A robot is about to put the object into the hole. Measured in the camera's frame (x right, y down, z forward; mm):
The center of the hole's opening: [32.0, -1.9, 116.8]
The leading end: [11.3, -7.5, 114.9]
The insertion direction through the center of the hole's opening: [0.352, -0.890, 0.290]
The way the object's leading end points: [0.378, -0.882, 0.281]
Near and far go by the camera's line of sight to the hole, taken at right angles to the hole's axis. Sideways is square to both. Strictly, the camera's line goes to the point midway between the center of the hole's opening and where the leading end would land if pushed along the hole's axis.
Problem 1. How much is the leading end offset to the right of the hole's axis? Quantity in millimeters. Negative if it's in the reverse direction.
-20.8
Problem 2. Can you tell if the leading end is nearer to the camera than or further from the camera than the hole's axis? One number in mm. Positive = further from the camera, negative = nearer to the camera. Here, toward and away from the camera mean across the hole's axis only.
-4.7
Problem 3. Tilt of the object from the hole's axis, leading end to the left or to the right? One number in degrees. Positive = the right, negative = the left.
2
